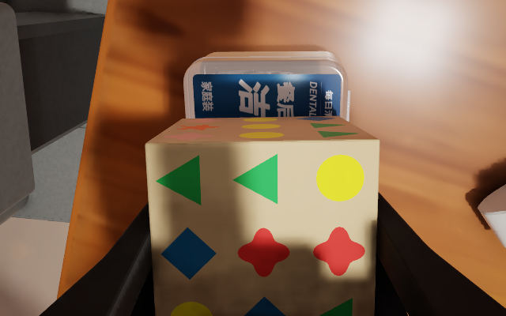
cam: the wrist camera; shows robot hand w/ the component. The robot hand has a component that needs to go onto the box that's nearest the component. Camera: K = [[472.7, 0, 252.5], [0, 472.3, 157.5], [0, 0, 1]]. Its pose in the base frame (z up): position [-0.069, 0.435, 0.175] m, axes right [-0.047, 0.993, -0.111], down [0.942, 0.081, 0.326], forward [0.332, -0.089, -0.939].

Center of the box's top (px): (264, 181)
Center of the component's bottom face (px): (261, 193)
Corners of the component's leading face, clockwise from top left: (181, 118), (339, 115), (337, 264), (188, 266)
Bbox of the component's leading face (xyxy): [181, 115, 339, 266]
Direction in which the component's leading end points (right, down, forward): [0.01, -0.19, 0.98]
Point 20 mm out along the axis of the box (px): (259, 203)
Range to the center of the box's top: 17.8 cm
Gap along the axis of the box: 0.009 m
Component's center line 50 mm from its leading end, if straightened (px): (243, 270)
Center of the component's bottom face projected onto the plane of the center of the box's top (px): (263, 183)
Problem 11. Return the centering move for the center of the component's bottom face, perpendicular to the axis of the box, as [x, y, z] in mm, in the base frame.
[-1.0, 0.4, 0.0]
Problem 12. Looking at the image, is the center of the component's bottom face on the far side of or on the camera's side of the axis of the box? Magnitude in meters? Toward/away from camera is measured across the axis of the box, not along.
Far side, 0.001 m
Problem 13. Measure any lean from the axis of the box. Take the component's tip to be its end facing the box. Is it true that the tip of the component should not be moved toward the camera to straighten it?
No
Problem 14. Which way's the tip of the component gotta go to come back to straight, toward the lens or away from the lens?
Toward
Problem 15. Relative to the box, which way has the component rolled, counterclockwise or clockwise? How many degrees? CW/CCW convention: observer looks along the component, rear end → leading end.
0°
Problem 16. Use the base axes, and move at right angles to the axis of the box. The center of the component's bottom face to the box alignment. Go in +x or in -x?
-x
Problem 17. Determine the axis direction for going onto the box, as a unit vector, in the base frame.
[0.00, 0.00, -1.00]
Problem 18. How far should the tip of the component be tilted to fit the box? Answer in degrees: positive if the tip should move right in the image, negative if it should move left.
+4°
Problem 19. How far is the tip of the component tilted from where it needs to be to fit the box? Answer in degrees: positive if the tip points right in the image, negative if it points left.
-4°
